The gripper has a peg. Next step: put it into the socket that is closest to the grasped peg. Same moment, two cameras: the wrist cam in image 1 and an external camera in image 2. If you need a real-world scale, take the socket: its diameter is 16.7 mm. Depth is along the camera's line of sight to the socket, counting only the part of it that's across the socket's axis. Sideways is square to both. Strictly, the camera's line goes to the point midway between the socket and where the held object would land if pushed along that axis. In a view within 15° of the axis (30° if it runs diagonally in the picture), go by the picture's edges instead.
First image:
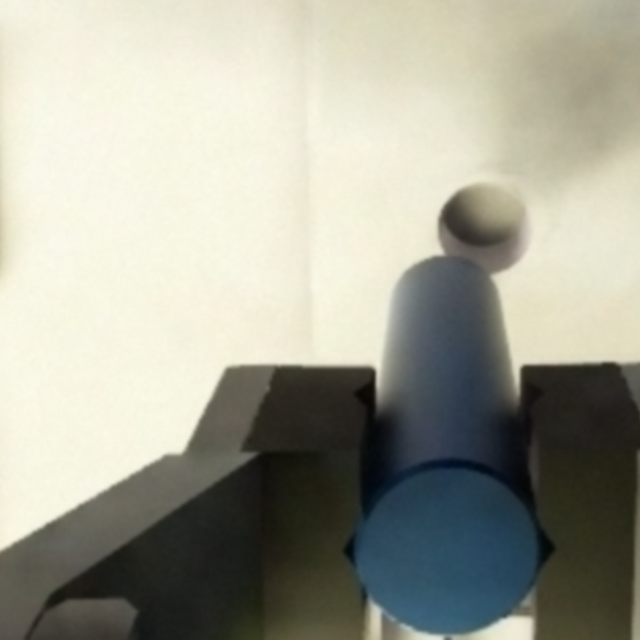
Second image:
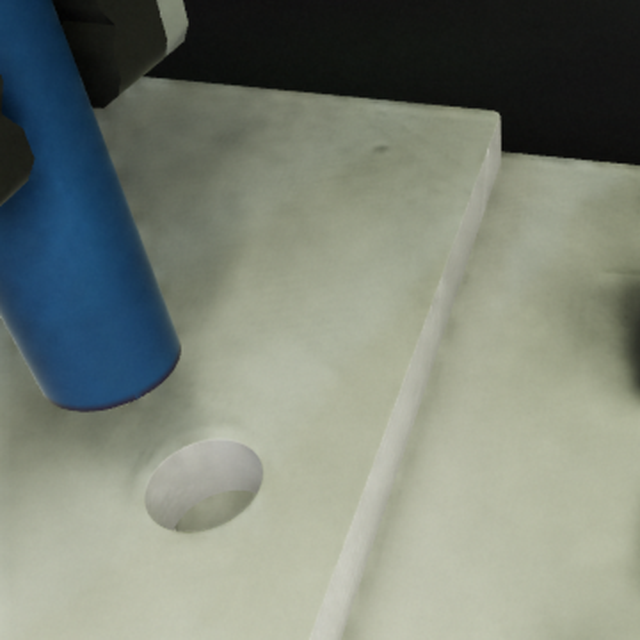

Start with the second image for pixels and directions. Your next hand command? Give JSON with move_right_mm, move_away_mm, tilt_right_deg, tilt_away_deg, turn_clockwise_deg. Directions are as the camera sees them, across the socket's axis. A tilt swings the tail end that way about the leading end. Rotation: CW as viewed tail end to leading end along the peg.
{"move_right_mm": 4.6, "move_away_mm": 5.0, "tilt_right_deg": 0, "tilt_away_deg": -2, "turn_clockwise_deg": 0}

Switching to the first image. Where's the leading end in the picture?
[445, 308]

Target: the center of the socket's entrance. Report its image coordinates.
[485, 228]

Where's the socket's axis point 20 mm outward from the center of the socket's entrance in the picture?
[490, 272]

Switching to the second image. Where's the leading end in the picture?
[113, 365]

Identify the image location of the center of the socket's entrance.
[204, 482]

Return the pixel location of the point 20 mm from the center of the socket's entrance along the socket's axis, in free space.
[169, 395]

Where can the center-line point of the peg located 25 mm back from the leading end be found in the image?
[34, 193]

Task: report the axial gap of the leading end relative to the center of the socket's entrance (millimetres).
33 mm

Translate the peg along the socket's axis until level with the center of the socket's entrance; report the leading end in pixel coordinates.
[183, 521]

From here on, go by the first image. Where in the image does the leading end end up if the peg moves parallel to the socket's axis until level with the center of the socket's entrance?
[447, 228]

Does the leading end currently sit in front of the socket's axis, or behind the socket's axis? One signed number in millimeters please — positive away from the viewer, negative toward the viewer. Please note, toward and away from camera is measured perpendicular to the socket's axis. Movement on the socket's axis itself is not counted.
0
